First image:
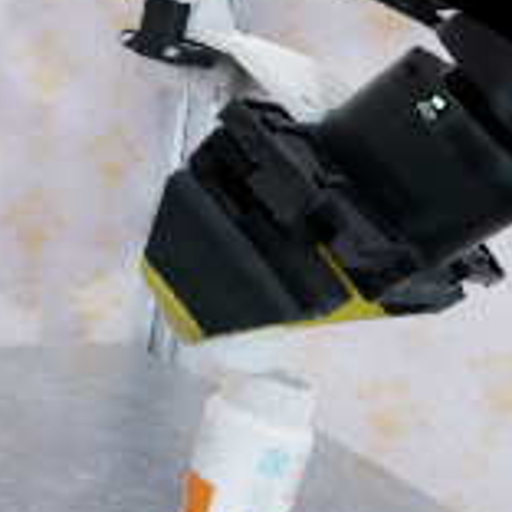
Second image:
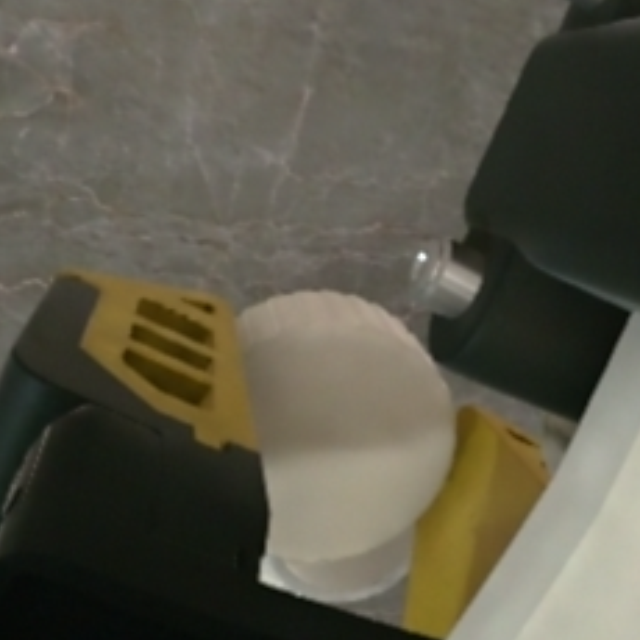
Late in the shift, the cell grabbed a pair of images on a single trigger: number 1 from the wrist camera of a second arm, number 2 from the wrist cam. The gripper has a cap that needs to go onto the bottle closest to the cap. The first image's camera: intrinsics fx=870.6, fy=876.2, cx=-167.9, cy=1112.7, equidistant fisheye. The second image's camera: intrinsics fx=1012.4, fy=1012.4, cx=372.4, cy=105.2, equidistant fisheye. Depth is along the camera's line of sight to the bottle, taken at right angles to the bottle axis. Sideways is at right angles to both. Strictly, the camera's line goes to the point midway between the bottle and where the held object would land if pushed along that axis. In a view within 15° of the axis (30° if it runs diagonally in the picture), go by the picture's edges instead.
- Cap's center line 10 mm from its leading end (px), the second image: [321, 436]
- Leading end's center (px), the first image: [221, 339]
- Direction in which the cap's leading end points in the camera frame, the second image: [-0.21, -0.12, 0.97]
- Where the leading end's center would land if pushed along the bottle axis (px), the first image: [217, 358]
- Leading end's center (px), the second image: [311, 410]
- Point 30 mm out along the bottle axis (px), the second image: [437, 553]
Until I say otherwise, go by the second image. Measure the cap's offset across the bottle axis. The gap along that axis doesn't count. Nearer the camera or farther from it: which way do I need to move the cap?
Farther from it.
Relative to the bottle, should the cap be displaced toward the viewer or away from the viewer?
Away from the viewer
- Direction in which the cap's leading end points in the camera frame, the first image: [-0.09, 0.11, 0.99]
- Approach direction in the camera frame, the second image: [-0.44, 0.13, 0.89]
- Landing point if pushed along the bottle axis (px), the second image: [291, 403]
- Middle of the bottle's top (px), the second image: [353, 510]
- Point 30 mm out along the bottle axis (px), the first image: [290, 306]
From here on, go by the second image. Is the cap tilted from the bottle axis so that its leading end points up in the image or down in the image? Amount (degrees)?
Up, 20°
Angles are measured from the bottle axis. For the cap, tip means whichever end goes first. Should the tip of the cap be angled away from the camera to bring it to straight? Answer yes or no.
no
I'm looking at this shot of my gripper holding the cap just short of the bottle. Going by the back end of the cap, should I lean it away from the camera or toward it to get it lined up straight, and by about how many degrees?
Away from the camera, 5°
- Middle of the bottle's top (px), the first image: [273, 373]
